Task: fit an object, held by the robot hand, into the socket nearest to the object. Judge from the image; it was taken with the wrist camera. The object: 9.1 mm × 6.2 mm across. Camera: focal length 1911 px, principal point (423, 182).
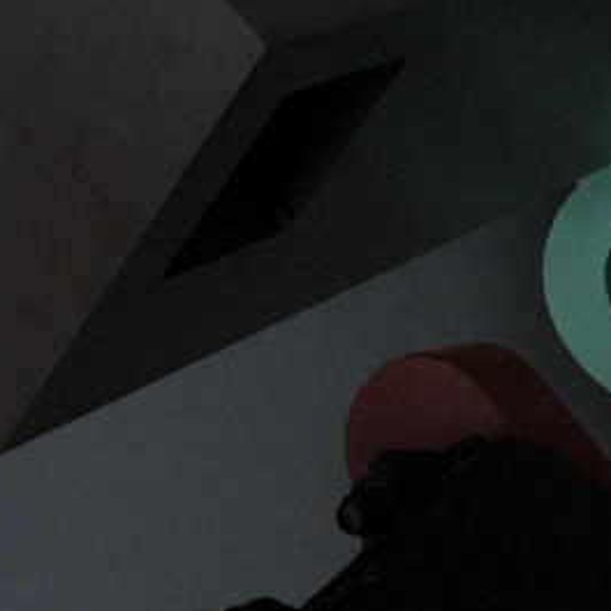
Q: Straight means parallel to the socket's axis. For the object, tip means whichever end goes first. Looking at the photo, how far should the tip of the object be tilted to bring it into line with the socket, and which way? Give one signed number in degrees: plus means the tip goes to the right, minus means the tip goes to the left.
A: -4°
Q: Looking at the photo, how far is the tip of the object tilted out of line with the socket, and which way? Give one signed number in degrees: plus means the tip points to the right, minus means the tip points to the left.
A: 4°
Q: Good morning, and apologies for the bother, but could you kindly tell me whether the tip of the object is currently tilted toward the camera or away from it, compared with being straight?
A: Away
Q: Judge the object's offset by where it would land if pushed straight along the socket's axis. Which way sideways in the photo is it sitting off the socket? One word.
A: left
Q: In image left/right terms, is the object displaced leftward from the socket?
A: Yes
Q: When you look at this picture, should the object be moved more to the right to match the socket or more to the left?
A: right
